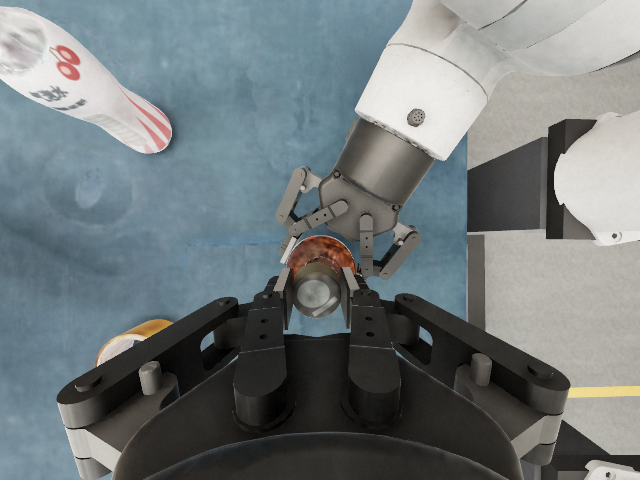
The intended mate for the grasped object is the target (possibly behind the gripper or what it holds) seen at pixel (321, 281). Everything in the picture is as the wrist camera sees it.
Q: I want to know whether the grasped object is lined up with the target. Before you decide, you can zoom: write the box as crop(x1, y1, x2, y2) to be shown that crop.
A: crop(270, 230, 370, 330)
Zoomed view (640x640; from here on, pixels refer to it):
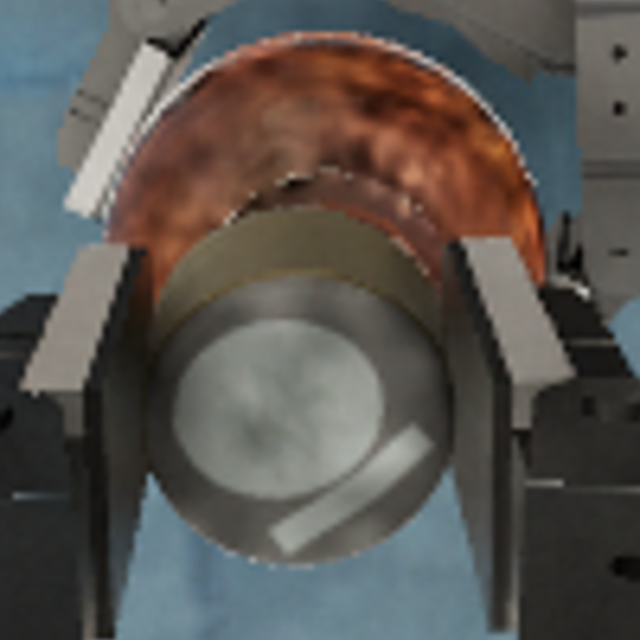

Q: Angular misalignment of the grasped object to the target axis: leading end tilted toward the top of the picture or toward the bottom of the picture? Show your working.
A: Leading end at (297, 350)
10 mm back along its center line: (298, 390)
If it were straight, that would be at (297, 370)
The difference has a component of 20.1 px toward the bottom of the picture
At about 10.37 px/mm, that's 20.1 / 10.37 = 1.9 mm
Its rear end leans asin(1.9 / 10) = 11° that way, so its leading end points toward the top of the picture
Answer: Up
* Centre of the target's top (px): (331, 326)
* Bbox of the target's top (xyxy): [219, 215, 442, 437]
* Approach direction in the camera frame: [-0.02, -0.01, 1.00]
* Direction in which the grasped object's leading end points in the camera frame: [-0.03, -0.20, 0.98]

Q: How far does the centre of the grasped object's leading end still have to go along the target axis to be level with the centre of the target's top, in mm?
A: Unclear when looking along the axis: about 10 to 28 mm. A look from the side would settle it.
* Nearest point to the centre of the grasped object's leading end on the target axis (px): (334, 352)
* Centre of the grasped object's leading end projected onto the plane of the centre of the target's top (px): (297, 324)
